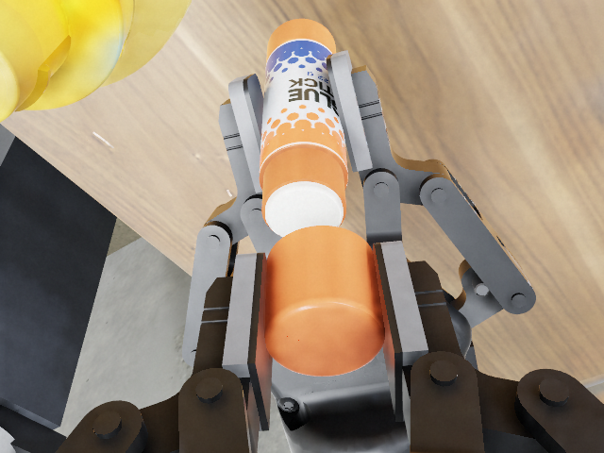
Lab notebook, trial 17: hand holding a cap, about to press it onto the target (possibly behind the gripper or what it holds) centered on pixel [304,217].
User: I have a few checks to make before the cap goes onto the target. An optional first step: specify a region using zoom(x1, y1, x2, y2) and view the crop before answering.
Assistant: zoom(180, 70, 510, 400)
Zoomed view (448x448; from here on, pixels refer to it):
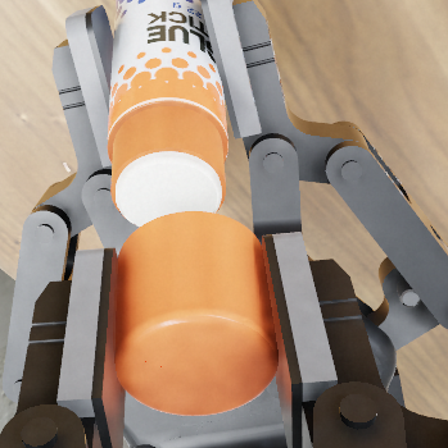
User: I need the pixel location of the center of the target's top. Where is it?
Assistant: [169, 199]
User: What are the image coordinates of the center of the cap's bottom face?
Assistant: [191, 265]
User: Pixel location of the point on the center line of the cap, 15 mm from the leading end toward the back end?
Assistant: [194, 326]
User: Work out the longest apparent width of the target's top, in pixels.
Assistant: 106
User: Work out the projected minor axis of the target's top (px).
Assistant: 76
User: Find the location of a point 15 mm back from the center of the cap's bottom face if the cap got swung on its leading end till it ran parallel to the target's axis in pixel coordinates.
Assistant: [194, 329]
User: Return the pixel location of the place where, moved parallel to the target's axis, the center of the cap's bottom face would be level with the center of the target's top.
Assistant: [186, 171]
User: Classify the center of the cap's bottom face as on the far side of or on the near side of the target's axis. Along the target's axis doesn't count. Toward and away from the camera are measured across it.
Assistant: near side
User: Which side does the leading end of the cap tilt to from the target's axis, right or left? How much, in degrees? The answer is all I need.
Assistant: 0°
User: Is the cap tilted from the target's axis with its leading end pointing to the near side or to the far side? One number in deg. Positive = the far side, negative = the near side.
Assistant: 3
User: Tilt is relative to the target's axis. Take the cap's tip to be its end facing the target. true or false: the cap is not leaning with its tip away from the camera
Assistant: false
